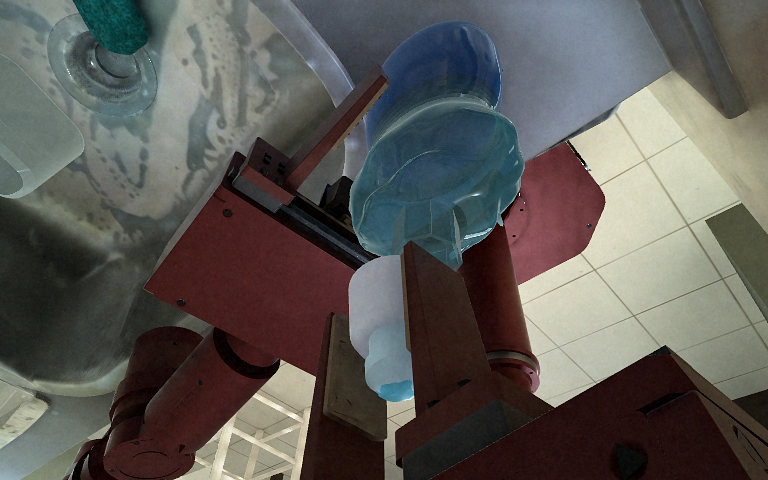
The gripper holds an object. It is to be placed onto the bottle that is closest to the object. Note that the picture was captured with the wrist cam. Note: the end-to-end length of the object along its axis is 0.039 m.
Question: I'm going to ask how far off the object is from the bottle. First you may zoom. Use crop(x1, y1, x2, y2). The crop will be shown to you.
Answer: crop(250, 190, 470, 410)
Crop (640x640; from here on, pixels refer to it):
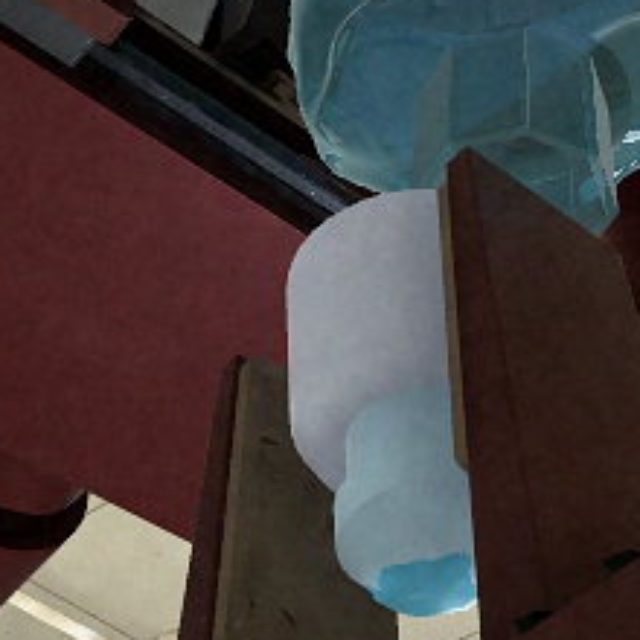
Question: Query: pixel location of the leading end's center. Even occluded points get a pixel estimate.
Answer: (416,287)
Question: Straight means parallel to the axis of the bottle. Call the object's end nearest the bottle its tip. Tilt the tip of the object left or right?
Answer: Right
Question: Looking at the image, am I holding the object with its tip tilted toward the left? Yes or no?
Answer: Yes
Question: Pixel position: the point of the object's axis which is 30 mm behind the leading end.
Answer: (440,494)
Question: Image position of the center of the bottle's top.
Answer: (514,205)
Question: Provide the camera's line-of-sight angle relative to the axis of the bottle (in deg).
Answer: 43 degrees
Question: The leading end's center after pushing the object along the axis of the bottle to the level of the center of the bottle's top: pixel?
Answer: (420,219)
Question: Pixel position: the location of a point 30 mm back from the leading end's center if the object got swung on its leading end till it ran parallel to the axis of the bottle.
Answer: (404,499)
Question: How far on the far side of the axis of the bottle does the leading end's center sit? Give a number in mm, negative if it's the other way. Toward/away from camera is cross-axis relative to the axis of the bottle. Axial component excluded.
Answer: 2.7
